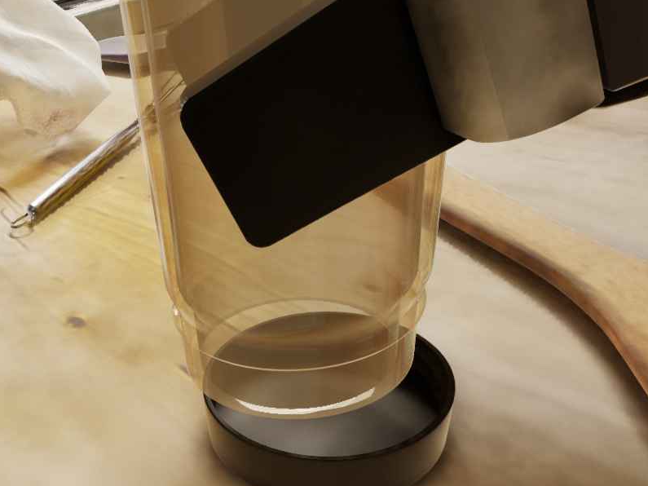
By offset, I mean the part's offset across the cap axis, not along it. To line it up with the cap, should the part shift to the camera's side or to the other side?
the camera's side

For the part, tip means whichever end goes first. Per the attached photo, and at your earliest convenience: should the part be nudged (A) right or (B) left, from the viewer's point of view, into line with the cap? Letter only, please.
A

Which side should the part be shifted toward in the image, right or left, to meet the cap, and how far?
Right, 5.4 mm
